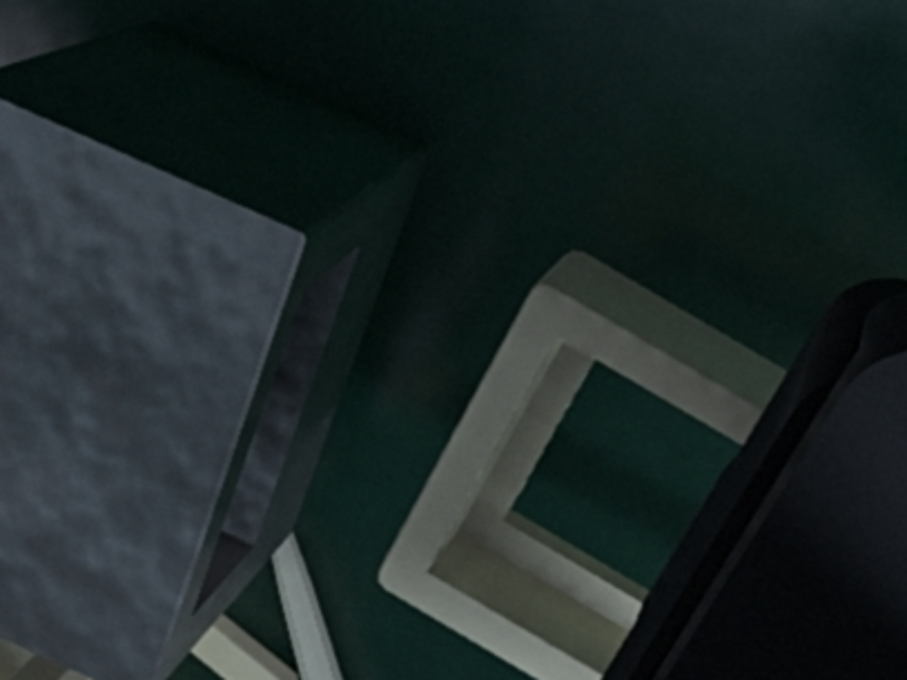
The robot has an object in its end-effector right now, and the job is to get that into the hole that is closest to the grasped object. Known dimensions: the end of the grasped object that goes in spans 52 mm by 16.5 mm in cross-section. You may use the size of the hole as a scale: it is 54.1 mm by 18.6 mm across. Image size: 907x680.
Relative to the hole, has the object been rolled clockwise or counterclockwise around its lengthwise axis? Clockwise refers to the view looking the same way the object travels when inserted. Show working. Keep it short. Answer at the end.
Across its leading end, its midline runs from [395, 553] to [554, 261]
Matched to the hole, that would run from [398, 549] to [551, 263]
So it's rolled about 3° clockwise
=> clockwise
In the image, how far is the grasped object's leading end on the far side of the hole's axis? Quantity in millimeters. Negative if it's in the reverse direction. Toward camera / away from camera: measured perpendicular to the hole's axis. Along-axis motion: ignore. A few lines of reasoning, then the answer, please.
Leading end at [472, 411], hole at [276, 429]
Gap along the axis ≈ 24.5 mm
Pushed straight in, it lands at [313, 341]
Its miss has a component of 8.0 px closer to the camera
Scale that way ≈ 1.68 px/mm
Offset = 8.0 / 1.68 = 4.8 mm
=> -4.8
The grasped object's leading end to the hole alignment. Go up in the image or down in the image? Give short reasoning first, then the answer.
Leading end at [472, 411], hole at [276, 429]
Gap along the axis ≈ 24.5 mm
Pushed straight in, it lands at [313, 341]
Its miss has a component of 96.4 px up in the image
Scale that way ≈ 7.39 px/mm
Offset = 96.4 / 7.39 = 13.0 mm
=> down
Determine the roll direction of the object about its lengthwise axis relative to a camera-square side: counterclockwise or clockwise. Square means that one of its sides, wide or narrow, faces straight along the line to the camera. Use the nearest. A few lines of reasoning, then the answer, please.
Across its leading end, its midline runs from [395, 553] to [554, 261]
Square to the camera, that would run from [369, 578] to [568, 255]
So it's rolled about 29° counterclockwise
=> counterclockwise
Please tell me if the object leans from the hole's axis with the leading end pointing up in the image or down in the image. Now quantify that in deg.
up, 6°
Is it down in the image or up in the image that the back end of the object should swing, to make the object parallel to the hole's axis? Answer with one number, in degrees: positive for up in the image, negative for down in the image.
+6
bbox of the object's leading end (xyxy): [372, 245, 570, 581]
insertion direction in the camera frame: [-0.91, -0.40, 0.01]
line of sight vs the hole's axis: 77°
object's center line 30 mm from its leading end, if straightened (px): [667, 498]
